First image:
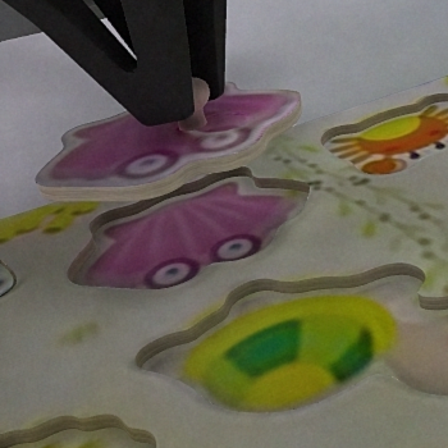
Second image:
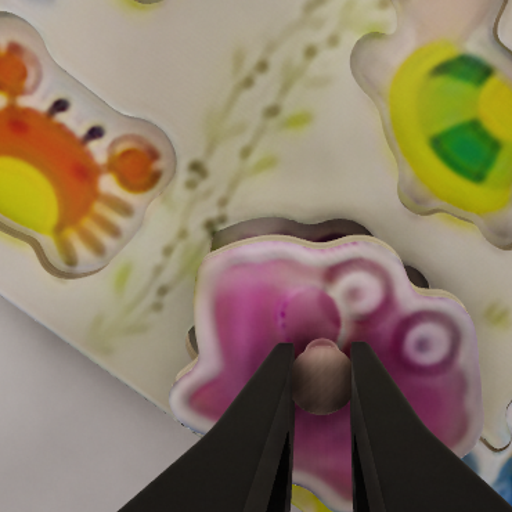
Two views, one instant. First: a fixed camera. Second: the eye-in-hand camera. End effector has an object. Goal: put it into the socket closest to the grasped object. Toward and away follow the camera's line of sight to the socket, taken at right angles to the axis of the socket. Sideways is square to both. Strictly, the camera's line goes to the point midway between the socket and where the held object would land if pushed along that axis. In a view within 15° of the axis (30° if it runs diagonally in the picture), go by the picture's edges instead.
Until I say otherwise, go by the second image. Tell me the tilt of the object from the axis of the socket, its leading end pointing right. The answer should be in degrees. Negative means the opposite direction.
0
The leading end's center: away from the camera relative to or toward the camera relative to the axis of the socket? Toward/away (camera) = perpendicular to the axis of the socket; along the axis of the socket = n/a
toward
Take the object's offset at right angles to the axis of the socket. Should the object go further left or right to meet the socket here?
left
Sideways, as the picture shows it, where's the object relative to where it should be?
Too far right
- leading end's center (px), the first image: (179, 141)
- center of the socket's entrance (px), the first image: (195, 223)
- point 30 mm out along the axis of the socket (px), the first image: (165, 125)
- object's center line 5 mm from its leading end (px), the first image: (174, 123)
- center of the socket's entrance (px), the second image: (318, 323)
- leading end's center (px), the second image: (332, 361)
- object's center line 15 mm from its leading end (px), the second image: (334, 408)
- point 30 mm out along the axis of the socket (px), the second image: (317, 396)
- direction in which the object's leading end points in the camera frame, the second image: [-0.06, -0.16, 0.99]
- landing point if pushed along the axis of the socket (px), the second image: (330, 302)
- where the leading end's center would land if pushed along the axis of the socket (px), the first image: (205, 231)
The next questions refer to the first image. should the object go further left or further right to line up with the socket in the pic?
further left
